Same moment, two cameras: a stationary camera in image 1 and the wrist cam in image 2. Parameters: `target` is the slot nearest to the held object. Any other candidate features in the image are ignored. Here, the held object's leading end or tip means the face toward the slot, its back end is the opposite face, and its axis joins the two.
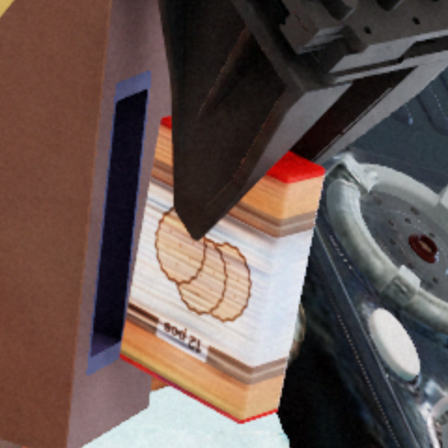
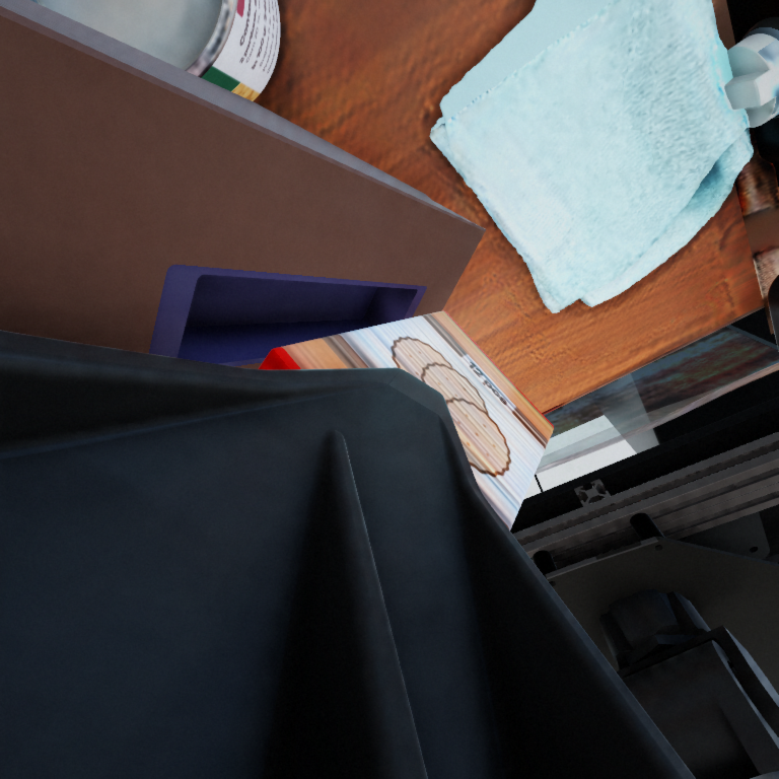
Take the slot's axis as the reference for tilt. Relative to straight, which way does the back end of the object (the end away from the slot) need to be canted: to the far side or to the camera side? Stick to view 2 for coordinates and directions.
Camera side
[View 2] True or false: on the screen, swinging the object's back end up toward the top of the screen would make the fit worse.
False
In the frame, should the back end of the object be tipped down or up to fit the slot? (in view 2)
up
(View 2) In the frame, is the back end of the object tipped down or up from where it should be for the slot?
down
